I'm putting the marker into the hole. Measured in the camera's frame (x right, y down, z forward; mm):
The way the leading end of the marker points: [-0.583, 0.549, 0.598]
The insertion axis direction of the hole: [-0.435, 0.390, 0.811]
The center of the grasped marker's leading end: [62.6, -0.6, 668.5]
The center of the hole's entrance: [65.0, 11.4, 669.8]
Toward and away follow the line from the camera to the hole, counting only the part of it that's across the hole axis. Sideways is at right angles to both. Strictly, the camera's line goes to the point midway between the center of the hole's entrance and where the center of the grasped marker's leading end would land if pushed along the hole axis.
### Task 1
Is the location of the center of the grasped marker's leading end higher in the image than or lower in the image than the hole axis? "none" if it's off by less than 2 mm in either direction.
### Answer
Higher
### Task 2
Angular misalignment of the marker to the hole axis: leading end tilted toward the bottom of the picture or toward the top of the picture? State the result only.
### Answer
Down
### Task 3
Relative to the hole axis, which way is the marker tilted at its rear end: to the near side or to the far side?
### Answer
Far side
